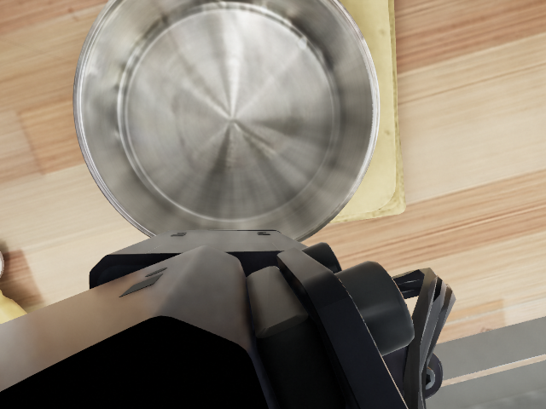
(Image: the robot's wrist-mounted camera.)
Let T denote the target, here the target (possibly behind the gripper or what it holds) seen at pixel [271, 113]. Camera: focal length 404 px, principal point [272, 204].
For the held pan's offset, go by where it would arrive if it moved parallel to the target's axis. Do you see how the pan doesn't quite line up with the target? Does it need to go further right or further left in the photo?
It needs to go further right.

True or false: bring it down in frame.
False

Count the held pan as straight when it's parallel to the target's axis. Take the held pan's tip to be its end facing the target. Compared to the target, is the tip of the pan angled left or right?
Left.

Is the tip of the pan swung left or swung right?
It's swung left.

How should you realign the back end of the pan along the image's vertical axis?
Tilt it down
